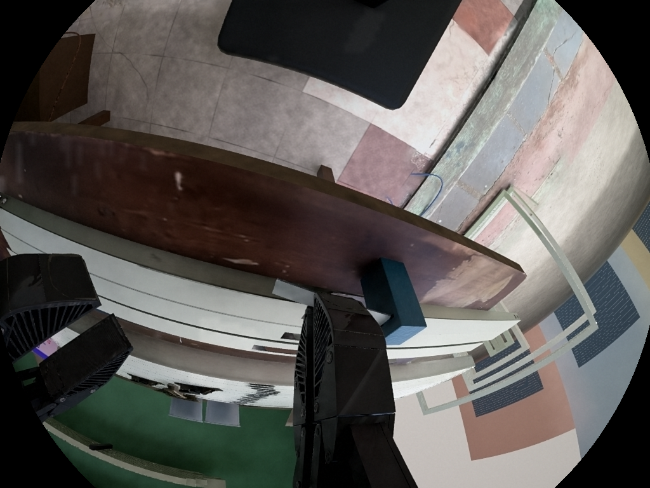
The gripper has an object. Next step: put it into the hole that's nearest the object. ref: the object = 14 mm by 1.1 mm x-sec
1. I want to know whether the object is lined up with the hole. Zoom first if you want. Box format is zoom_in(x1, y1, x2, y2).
zoom_in(330, 270, 430, 370)
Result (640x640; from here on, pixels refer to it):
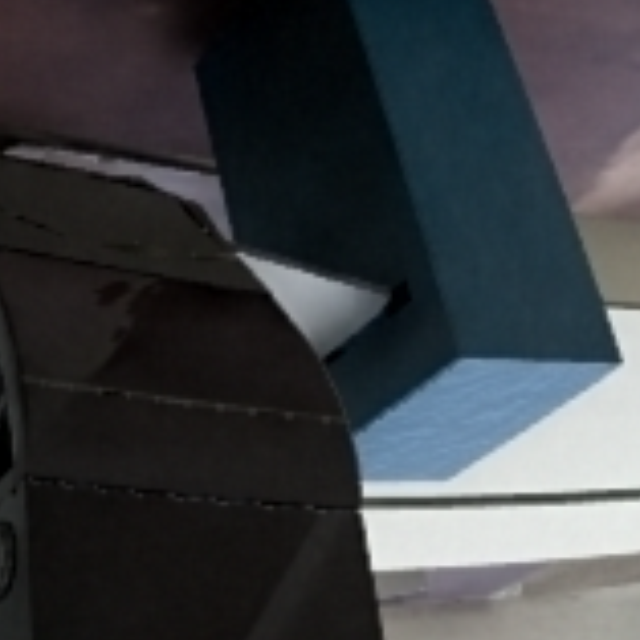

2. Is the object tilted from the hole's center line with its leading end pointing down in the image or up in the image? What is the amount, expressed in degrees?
down, 9.6°

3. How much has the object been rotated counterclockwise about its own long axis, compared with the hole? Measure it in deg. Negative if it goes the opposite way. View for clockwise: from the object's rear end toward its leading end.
+1.5

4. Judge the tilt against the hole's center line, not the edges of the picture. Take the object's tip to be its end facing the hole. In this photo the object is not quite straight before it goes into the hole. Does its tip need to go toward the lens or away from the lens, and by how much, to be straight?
Away from the lens, 8.7°

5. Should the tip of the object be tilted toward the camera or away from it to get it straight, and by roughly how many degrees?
Away from the camera, 8.7°

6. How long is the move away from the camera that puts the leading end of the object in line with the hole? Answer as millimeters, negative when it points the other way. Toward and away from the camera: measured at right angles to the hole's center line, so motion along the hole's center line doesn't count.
+1.7

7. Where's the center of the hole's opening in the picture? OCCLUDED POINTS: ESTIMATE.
[364, 324]

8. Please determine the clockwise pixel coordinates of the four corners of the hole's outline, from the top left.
[320, 347], [405, 278], [411, 300], [325, 367]

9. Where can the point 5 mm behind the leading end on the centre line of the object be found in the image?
[315, 316]

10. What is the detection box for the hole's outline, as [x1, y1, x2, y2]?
[320, 278, 411, 367]

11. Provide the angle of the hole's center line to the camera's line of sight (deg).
51.1°

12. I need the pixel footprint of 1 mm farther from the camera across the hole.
5.9

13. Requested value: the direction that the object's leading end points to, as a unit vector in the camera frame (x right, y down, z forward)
[0.92, 0.35, 0.16]

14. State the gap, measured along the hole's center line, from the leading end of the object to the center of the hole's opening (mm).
2.4 mm

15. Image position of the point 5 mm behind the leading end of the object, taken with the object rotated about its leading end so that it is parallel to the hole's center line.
[318, 325]

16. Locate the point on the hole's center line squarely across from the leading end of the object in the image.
[347, 323]

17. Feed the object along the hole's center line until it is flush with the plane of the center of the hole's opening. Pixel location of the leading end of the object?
[374, 329]
